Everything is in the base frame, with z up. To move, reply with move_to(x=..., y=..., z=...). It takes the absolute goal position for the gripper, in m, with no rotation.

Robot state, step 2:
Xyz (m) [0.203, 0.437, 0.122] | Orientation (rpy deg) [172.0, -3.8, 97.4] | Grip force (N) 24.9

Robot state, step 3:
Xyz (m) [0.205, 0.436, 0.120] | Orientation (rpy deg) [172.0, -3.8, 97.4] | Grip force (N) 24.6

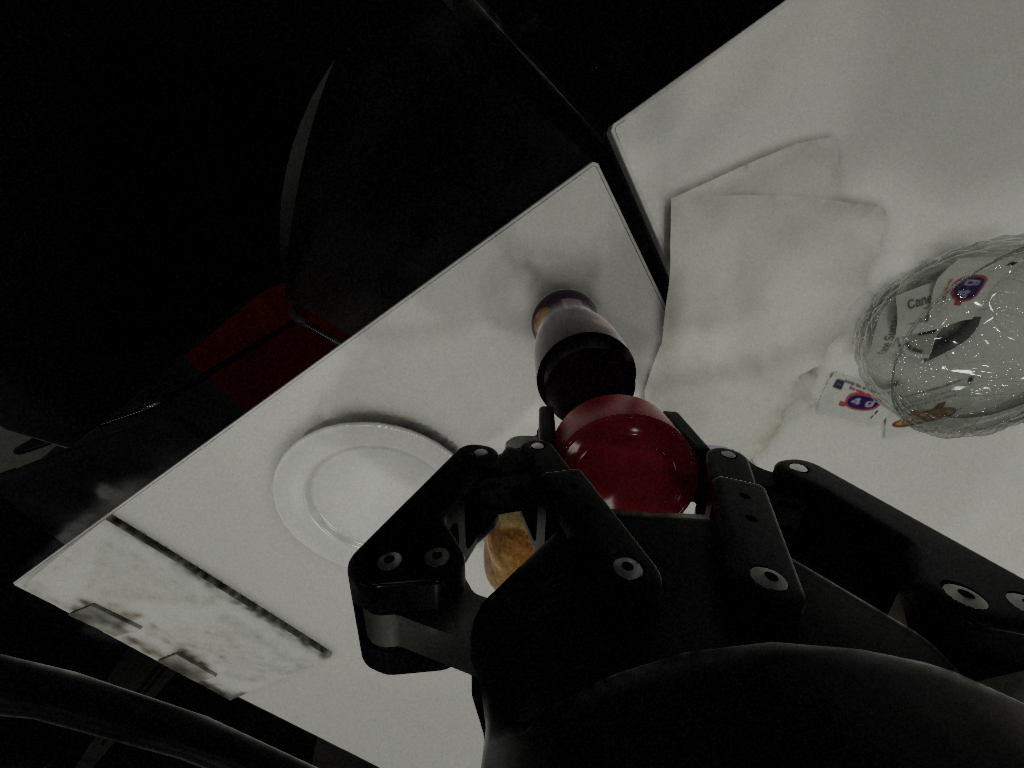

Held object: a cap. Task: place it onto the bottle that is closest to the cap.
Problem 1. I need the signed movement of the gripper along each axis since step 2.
[0.002, -0.001, -0.002]
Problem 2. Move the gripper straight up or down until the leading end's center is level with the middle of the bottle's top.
move_to(x=0.205, y=0.436, z=0.087)
